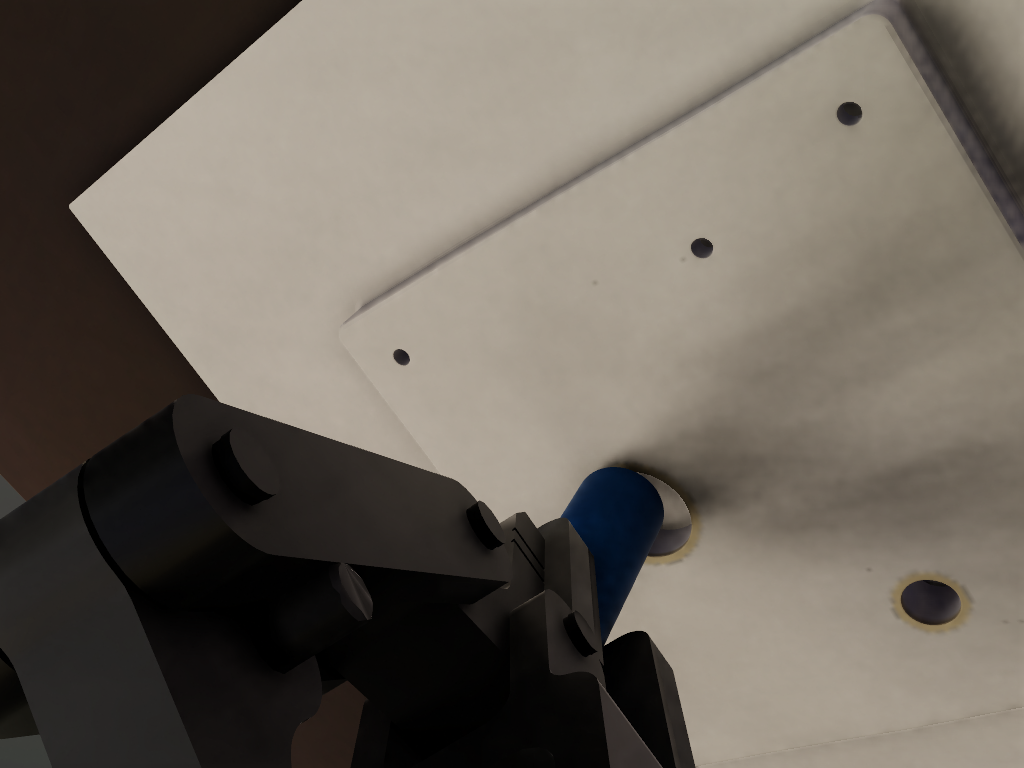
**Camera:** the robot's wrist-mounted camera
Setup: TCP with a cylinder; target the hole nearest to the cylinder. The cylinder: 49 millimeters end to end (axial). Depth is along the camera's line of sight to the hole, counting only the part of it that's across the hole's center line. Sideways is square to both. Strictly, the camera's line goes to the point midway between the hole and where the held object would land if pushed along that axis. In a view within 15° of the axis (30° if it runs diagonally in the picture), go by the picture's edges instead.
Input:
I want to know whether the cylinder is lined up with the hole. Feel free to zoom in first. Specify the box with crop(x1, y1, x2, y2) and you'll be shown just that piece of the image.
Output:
crop(550, 370, 800, 620)
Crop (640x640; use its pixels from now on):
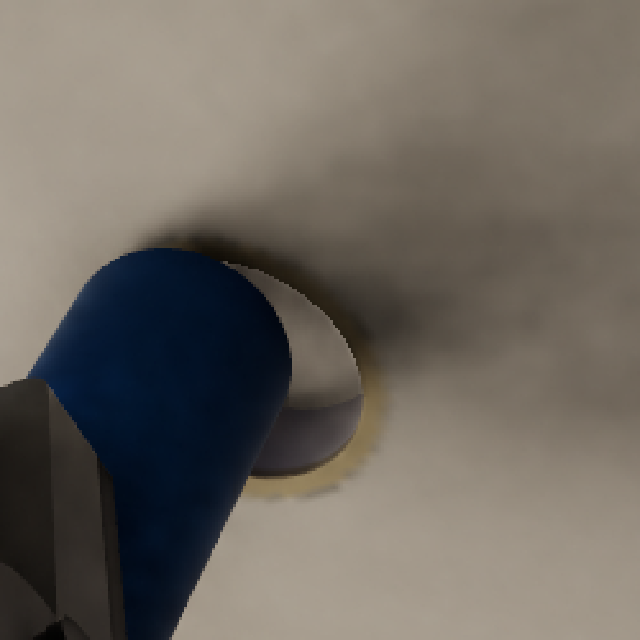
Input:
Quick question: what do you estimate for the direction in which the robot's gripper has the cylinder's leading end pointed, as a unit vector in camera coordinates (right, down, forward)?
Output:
[0.35, -0.42, 0.84]
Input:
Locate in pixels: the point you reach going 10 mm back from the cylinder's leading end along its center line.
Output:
(139, 425)
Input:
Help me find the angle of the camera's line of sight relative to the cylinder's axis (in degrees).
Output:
35°
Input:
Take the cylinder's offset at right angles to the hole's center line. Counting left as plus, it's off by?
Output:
3.9 mm
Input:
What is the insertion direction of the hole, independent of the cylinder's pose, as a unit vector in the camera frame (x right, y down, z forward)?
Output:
[0.41, -0.49, 0.77]
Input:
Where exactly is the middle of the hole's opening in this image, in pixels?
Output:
(234, 372)
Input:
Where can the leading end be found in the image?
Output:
(181, 347)
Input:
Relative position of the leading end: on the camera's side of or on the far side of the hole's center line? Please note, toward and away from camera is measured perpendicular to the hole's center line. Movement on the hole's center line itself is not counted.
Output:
camera's side
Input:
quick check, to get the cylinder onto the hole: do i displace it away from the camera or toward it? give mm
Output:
away from the camera, 2.0 mm
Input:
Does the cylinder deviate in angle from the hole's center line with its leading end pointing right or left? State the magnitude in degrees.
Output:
left, 1°
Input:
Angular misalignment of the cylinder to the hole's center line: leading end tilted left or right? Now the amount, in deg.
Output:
left, 1°
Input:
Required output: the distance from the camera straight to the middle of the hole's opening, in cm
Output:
21.3 cm
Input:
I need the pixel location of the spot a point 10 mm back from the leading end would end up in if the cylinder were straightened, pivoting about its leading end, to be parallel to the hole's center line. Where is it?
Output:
(128, 435)
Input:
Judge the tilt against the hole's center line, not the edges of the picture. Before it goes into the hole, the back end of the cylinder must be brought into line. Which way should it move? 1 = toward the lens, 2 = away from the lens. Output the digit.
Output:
2
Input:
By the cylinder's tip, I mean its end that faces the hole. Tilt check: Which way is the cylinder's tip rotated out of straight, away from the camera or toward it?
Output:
The tip is rotated 7° away from the camera.
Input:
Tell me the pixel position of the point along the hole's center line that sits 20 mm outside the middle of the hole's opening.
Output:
(130, 555)
